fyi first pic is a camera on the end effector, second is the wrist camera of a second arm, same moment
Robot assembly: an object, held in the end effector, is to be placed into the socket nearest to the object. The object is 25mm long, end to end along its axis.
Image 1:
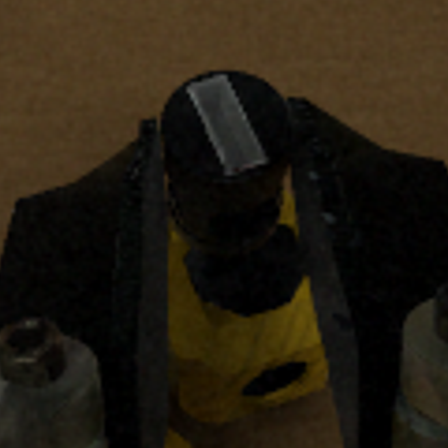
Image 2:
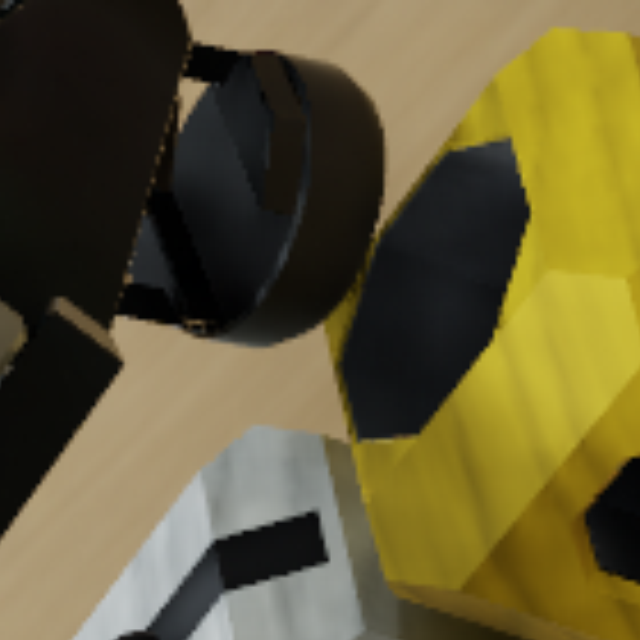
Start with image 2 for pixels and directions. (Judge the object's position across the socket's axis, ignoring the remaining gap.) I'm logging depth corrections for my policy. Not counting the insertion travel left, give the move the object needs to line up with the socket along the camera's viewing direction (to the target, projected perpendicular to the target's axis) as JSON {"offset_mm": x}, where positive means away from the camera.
{"offset_mm": -6.1}

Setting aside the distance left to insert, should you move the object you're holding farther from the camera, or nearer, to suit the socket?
Nearer

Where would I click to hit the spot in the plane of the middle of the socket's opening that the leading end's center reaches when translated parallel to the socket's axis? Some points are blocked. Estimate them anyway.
(401, 239)

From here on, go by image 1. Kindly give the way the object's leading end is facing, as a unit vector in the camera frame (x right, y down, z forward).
[0.06, 0.50, 0.86]

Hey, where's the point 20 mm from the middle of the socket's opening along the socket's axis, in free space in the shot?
(253, 183)

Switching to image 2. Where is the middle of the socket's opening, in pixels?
(430, 289)

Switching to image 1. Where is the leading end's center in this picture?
(224, 210)

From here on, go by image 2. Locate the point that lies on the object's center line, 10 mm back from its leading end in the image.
(165, 182)

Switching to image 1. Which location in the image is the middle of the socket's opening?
(246, 261)

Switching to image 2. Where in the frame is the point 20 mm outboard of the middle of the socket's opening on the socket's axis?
(128, 185)

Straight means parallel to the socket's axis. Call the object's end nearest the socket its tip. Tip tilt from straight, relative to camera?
5° away from the camera.

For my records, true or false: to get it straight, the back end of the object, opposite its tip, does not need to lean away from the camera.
False

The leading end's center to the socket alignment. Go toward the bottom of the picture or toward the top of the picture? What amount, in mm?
2.1 mm down

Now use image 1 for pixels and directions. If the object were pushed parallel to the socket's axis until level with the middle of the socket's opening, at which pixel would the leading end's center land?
(223, 231)

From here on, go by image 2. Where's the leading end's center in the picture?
(316, 210)

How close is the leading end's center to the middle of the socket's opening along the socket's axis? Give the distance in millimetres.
5.7 mm
